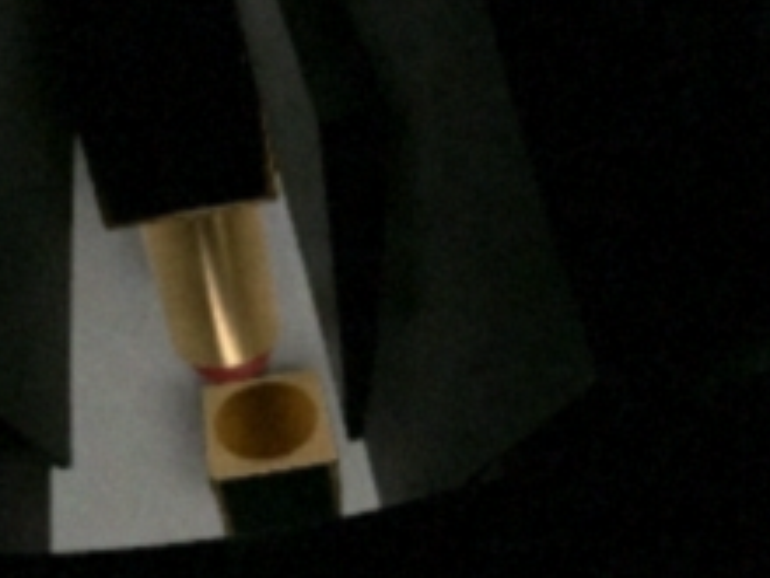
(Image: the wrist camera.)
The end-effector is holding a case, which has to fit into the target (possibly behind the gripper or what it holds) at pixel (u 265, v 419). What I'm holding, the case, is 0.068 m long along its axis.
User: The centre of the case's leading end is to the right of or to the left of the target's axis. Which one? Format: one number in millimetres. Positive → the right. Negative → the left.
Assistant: -3.4
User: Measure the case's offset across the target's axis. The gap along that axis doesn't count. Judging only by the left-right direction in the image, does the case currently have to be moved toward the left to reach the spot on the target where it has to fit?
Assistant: No
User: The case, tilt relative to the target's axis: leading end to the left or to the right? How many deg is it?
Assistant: 0 deg
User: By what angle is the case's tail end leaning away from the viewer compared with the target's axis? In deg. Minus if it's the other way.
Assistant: 6
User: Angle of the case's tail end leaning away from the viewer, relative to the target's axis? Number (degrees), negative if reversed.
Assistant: 6
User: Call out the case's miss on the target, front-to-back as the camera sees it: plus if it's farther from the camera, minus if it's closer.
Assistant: -6.4 mm
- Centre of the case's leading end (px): (232,359)
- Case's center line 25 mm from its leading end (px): (201,221)
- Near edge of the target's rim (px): (274,459)
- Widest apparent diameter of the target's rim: 105 px
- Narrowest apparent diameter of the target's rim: 77 px
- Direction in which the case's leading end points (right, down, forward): [0.18, 0.89, 0.43]
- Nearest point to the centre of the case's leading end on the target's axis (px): (247,329)
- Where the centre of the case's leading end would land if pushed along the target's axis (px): (252,449)
